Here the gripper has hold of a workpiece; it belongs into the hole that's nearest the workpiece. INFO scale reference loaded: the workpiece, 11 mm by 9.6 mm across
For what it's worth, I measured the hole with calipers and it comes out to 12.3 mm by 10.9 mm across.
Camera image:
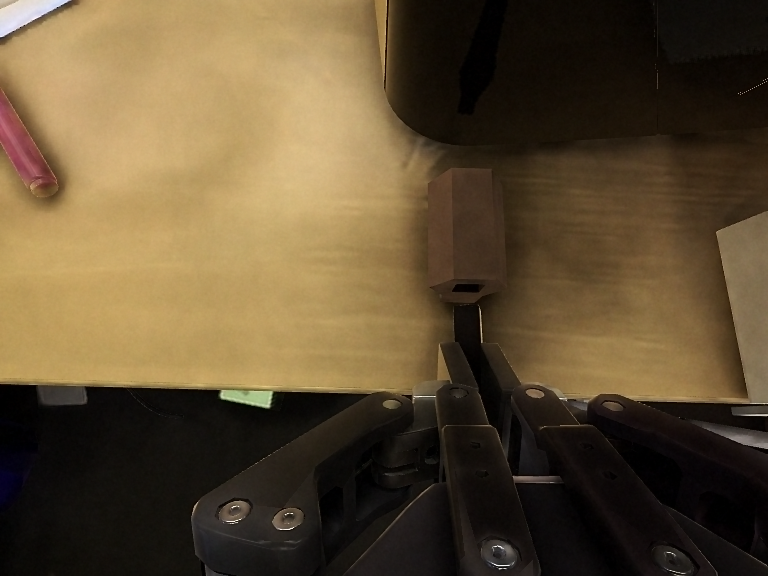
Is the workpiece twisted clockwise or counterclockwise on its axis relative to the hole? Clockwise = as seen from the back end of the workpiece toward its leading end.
Counterclockwise
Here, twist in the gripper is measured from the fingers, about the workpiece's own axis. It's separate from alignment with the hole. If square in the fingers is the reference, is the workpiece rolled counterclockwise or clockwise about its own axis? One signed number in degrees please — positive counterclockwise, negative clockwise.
15
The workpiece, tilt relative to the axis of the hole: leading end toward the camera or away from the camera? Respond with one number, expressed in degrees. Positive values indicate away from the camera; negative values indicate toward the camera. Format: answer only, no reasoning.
-1
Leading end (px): (467, 307)
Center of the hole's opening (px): (467, 288)
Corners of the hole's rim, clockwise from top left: (456, 283), (485, 284), (478, 292), (451, 292)
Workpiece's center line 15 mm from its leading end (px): (468, 346)
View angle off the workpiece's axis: 78 deg
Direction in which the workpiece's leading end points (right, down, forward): [0.00, -0.97, 0.25]
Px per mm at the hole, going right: 2.7
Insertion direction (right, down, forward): [0.02, -0.97, 0.25]
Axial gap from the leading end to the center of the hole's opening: 7.3 mm
